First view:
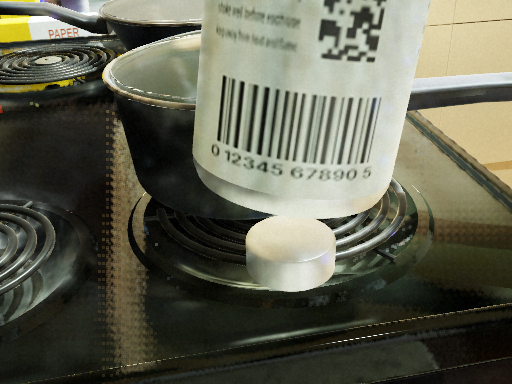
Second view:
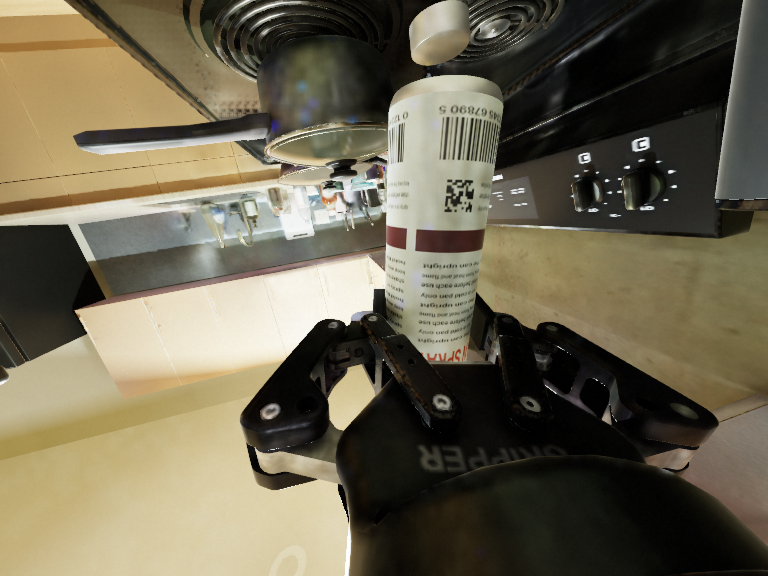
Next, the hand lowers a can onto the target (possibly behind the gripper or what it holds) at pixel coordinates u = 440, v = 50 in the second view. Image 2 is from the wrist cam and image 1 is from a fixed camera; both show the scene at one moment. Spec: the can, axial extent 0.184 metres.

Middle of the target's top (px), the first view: (290, 236)
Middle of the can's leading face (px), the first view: (288, 178)
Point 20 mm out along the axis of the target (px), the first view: (290, 174)
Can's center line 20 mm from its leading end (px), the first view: (299, 107)
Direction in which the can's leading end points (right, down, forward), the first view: [-0.11, 0.91, 0.39]
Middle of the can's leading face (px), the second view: (444, 98)
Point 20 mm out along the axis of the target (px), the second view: (443, 101)
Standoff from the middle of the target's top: 19.0 mm
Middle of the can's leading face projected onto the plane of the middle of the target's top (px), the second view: (441, 49)
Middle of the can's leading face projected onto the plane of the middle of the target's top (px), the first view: (289, 237)

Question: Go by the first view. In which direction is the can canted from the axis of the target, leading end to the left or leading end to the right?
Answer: Left

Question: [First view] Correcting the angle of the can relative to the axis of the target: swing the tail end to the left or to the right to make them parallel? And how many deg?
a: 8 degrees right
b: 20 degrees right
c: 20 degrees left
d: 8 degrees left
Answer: d

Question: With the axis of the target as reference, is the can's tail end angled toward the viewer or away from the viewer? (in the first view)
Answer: Away

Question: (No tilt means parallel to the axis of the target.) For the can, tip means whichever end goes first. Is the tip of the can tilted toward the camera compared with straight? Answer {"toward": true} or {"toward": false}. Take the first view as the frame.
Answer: {"toward": true}
